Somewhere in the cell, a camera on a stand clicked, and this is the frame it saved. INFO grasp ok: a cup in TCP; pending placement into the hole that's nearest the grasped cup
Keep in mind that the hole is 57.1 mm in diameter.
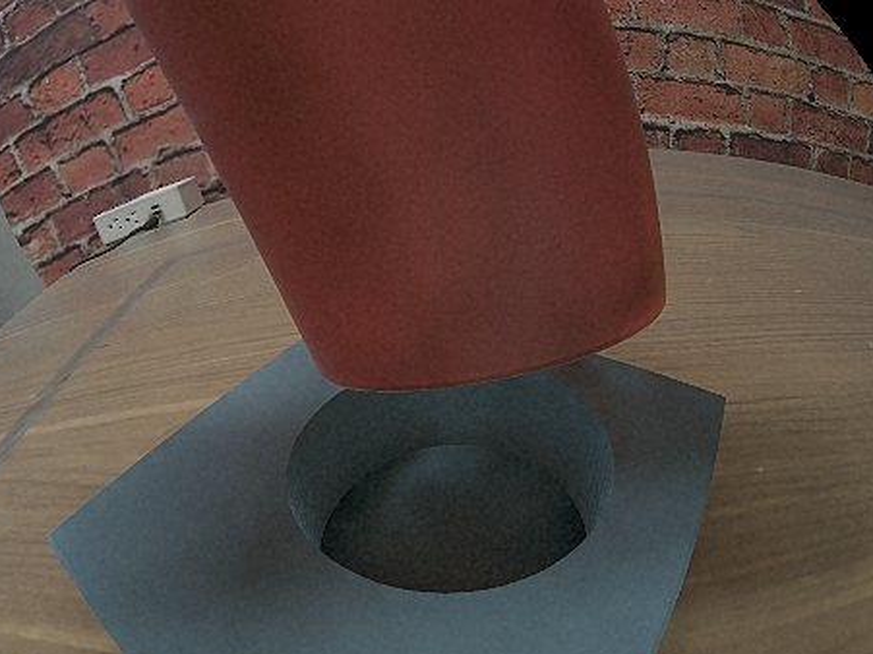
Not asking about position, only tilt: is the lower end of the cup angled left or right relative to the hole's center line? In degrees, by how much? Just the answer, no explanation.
right, 10°
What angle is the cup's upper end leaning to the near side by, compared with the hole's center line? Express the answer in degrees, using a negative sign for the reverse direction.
-14
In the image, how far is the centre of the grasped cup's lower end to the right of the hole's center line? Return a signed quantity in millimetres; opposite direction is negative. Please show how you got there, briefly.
Lower end at (488, 317), hole at (448, 446)
Gap along the axis ≈ 23.2 mm
Pushed straight in, it lands at (491, 440)
Its miss has a component of 43.7 px right
Scale that way ≈ 5.79 px/mm
Offset = 43.7 / 5.79 = 7.5 mm
Final answer: 7.5
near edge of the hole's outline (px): (441, 593)
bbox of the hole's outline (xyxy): [286, 356, 613, 592]
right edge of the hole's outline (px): (610, 441)
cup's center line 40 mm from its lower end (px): (392, 49)
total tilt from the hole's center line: 17°
